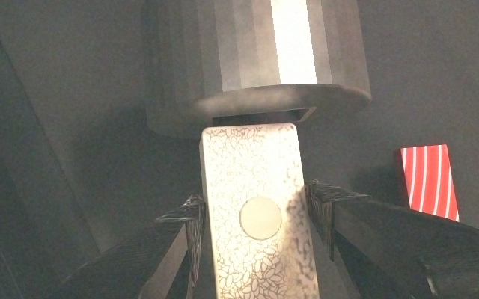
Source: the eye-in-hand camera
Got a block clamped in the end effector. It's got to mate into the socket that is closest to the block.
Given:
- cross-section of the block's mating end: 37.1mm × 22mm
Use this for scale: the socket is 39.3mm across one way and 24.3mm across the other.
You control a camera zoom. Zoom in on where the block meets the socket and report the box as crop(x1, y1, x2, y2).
crop(140, 19, 420, 299)
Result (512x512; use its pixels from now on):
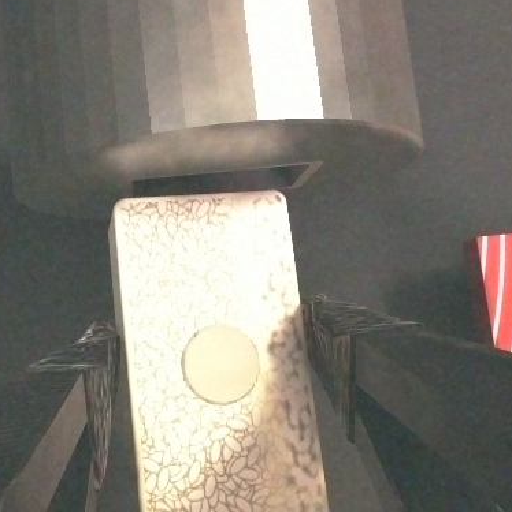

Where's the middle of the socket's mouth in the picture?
x=216, y=184

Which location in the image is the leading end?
x=192, y=206

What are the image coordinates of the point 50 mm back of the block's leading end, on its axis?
x=218, y=437

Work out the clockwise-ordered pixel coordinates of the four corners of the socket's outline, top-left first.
x=130, y=180, x=311, y=163, x=290, y=187, x=134, y=201

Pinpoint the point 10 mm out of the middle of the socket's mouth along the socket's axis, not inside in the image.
x=221, y=226

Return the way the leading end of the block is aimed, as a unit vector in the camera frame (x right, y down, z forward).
[-0.10, -0.97, 0.22]

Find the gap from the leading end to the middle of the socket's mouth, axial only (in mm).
5.7 mm

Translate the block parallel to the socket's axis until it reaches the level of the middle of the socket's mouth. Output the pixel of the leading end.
x=189, y=182

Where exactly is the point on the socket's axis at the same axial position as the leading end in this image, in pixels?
x=219, y=207

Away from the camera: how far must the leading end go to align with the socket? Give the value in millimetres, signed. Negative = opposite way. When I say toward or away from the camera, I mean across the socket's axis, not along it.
+5.5

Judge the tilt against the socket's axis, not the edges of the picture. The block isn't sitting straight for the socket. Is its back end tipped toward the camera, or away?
Toward

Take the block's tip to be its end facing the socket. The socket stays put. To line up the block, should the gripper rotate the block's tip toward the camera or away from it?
Rotate the tip 5° toward the camera.

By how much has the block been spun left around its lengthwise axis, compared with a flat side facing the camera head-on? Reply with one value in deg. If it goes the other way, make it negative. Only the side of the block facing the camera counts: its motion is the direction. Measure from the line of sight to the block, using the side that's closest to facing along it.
-11

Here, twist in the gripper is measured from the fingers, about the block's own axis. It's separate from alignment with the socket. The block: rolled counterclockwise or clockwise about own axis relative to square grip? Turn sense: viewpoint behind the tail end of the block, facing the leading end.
clockwise

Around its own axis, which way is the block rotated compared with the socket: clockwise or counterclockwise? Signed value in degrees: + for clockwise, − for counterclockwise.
+7
